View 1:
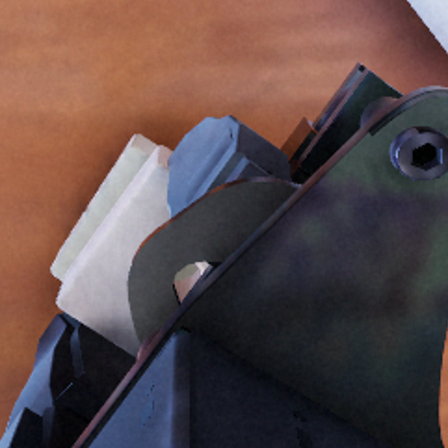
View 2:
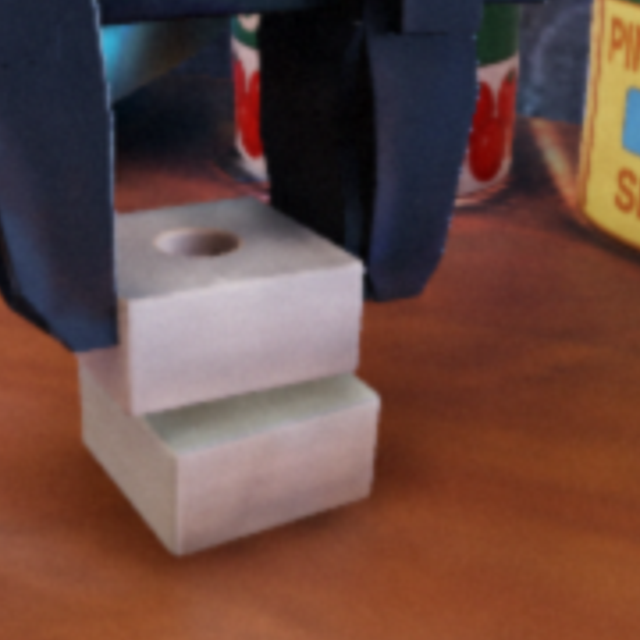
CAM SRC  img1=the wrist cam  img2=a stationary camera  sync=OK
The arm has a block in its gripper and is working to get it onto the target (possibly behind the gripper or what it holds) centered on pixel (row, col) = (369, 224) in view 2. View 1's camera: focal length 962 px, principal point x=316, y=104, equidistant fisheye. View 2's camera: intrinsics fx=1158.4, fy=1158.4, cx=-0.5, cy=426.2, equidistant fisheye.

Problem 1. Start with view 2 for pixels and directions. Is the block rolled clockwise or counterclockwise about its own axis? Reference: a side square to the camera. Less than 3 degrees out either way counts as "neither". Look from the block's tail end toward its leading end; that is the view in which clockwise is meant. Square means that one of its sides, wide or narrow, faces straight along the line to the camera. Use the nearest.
counterclockwise

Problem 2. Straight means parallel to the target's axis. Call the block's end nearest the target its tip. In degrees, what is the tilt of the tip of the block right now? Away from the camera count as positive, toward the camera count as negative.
-3°

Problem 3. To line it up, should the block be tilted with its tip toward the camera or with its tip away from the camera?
Tilt it 3° with its tip away from the camera.

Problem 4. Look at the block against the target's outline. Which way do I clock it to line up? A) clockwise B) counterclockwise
B

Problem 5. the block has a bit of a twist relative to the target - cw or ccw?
cw

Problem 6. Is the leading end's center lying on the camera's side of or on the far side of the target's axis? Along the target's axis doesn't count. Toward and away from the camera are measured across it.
far side

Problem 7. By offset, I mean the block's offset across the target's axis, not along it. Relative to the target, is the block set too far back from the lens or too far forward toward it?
Too far back from the lens, 2 mm.
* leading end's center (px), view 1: x=176, y=255
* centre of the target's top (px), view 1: x=156, y=253
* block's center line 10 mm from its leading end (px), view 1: x=176, y=274
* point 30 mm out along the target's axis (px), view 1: x=147, y=305
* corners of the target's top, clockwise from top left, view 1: x=130, y=142, x=268, y=231, x=181, y=357, x=46, y=273
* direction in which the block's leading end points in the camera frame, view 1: [-0.13, -0.18, 0.98]
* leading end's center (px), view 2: x=197, y=347
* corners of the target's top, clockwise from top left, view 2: x=73, y=345, x=264, y=300, x=385, y=395, x=172, y=455
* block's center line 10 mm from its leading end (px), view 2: x=197, y=275
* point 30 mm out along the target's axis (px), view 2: x=223, y=145
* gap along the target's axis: 2 mm
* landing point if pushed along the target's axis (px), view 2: x=197, y=362
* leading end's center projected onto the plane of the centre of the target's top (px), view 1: x=177, y=252
